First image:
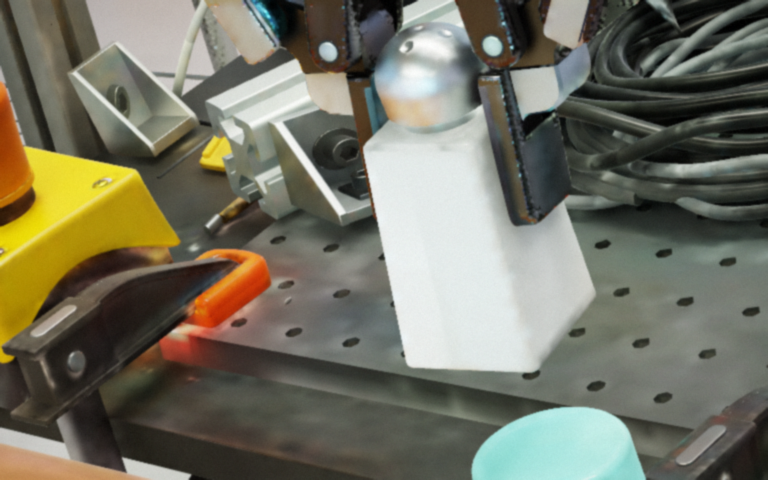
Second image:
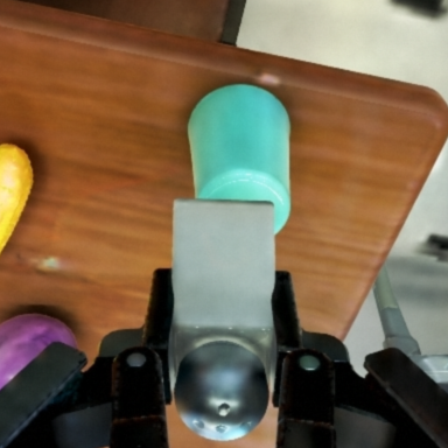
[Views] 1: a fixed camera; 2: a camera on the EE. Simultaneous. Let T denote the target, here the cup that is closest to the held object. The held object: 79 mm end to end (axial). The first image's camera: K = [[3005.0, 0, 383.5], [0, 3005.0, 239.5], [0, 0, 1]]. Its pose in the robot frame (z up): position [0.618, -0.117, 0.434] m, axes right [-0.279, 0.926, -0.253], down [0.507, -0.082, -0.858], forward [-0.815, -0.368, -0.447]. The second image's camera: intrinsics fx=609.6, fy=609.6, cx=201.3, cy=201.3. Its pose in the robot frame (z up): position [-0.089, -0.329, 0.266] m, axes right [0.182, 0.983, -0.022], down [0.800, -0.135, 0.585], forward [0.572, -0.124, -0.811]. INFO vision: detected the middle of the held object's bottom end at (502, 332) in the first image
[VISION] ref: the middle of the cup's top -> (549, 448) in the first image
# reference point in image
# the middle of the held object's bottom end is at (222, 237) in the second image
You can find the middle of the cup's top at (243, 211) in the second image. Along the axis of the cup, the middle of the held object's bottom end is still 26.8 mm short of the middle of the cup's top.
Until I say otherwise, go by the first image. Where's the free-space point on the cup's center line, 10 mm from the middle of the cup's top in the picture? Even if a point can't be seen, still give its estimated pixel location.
(539, 412)
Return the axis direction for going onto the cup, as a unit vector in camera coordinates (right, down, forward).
[0.25, 0.86, 0.45]
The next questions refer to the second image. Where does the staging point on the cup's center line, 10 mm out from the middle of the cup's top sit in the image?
(244, 226)
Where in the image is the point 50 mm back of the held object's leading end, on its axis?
(221, 342)
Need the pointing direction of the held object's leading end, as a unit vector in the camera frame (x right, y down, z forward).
[0.03, -0.57, 0.82]
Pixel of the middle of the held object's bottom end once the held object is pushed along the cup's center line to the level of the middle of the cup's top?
(221, 194)
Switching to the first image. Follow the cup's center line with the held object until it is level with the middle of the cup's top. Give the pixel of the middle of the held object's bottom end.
(529, 427)
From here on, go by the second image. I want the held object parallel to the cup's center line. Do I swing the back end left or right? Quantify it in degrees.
0°
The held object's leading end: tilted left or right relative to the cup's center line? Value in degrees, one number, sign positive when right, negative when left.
0
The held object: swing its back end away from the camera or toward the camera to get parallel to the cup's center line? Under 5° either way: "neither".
neither
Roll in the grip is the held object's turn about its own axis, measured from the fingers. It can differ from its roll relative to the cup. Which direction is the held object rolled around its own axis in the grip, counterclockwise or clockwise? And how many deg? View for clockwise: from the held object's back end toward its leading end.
clockwise, 2°
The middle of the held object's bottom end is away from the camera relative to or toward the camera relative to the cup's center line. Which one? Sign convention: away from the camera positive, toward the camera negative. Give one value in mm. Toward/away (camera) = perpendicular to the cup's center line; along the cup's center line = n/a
-8.4
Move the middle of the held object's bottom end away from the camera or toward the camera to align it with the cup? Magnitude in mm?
away, 8.4 mm
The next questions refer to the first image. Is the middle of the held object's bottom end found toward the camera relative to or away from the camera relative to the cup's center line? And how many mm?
away, 11.5 mm
